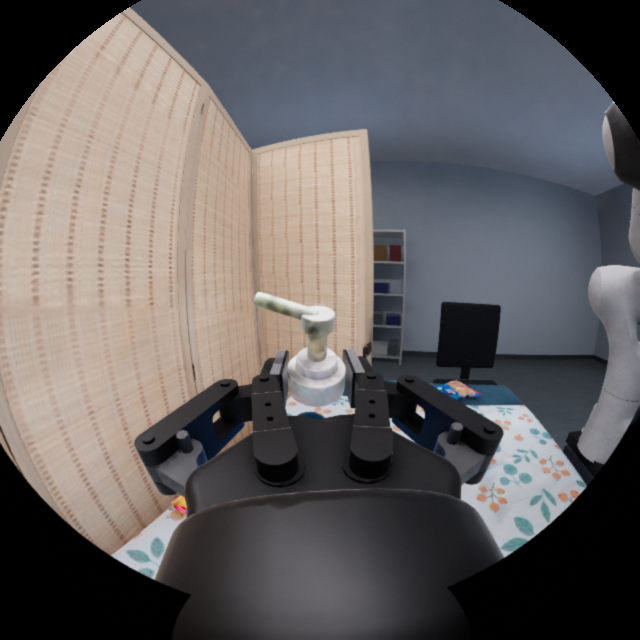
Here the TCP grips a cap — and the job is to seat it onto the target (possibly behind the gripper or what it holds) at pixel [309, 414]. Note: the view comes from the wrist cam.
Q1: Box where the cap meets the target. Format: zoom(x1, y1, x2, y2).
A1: zoom(270, 300, 400, 430)
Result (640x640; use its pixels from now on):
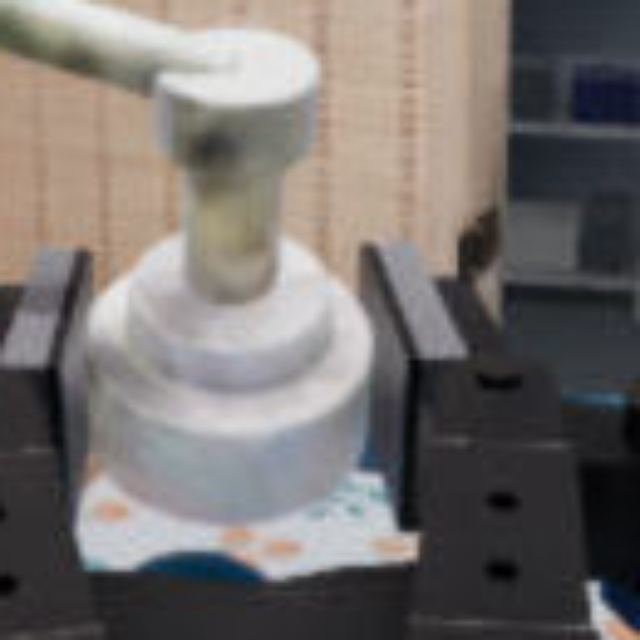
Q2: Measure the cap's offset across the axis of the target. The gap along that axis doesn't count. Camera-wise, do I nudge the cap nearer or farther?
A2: nearer
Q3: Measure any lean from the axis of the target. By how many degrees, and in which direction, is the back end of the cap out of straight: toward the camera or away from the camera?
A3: 20°, toward the camera
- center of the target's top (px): (194, 564)
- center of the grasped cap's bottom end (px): (226, 427)
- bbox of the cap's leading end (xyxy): [87, 339, 365, 530]
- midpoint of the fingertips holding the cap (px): (227, 332)
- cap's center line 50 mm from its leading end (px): (236, 87)
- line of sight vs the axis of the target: 60 deg
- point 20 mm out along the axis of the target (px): (193, 430)
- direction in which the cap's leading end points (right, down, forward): [-0.03, 0.88, 0.48]
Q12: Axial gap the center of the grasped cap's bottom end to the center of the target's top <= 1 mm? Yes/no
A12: no
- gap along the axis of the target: 19 mm
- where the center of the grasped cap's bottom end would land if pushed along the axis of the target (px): (226, 555)
